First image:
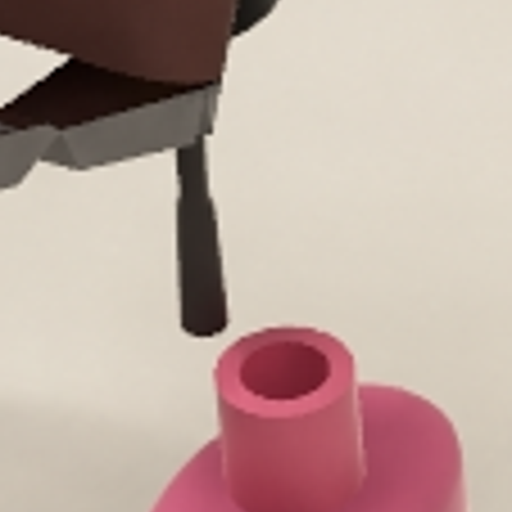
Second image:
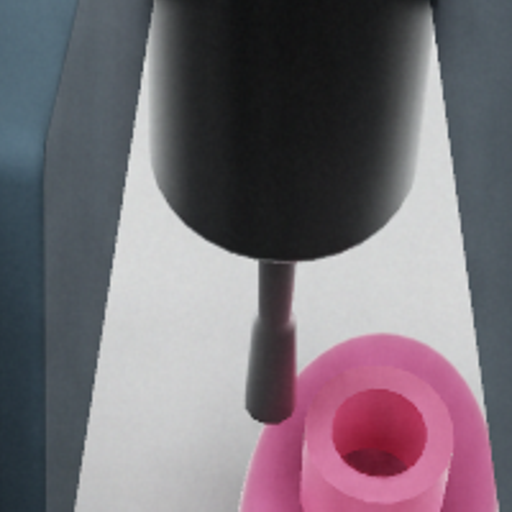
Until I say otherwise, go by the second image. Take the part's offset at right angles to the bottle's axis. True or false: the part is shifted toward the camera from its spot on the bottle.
False
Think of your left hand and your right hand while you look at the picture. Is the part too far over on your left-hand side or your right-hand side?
It's too far over on the left-hand side.
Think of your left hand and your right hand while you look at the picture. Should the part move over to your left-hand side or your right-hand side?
It should move over to the right-hand side.
